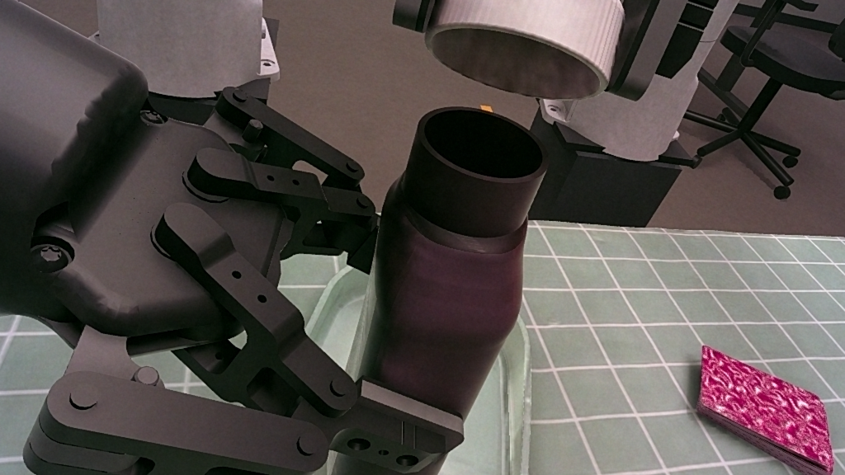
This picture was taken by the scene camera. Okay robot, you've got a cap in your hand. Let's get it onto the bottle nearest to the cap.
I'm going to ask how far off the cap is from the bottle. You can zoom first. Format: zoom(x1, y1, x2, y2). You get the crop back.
zoom(260, 0, 640, 380)
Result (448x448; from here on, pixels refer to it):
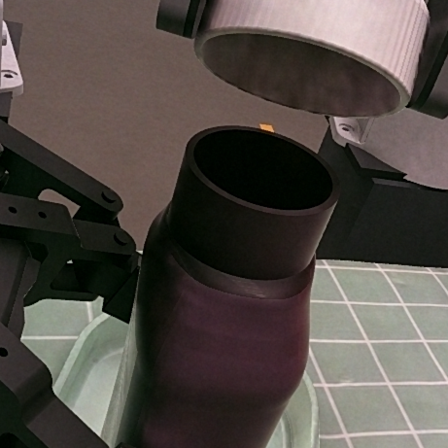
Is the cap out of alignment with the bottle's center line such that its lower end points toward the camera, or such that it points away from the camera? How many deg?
38 degrees toward
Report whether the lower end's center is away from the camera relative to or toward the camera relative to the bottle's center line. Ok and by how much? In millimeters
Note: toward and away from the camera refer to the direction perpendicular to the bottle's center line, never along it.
5.1 mm toward
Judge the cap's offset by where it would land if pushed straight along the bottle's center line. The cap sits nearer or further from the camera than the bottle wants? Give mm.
Nearer, 5.1 mm.
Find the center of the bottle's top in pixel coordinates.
[264, 166]
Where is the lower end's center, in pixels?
[297, 79]
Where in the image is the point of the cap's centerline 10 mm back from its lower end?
[313, 28]
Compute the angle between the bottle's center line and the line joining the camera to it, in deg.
62
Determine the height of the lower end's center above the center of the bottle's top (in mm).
22.3
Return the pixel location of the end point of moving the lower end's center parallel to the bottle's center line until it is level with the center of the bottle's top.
[262, 178]
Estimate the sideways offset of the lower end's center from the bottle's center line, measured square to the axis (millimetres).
5.2
